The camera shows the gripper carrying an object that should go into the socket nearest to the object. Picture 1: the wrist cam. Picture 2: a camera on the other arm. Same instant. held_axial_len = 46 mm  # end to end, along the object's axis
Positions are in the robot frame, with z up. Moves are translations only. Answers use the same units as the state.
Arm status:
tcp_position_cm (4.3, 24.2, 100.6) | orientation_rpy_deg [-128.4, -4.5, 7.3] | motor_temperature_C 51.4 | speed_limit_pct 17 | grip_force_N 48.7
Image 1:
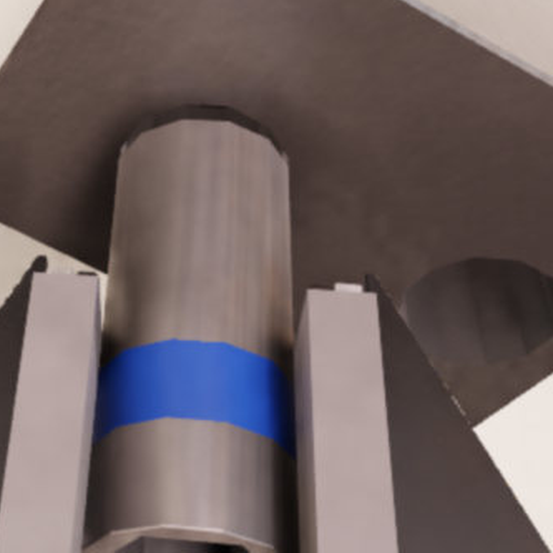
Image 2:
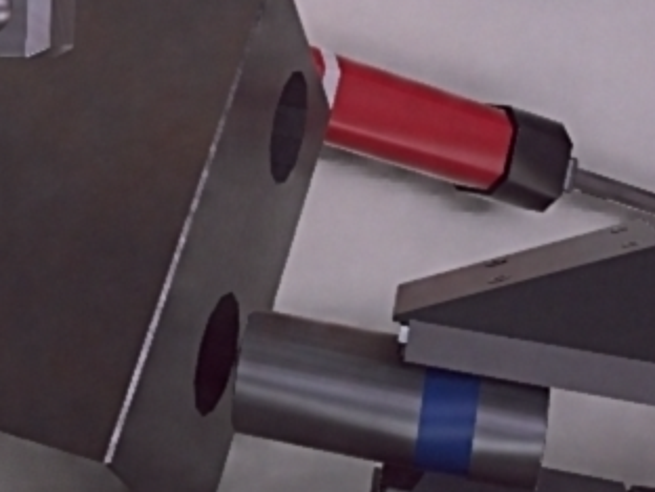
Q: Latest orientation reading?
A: [-128.4, -4.5, 7.3]
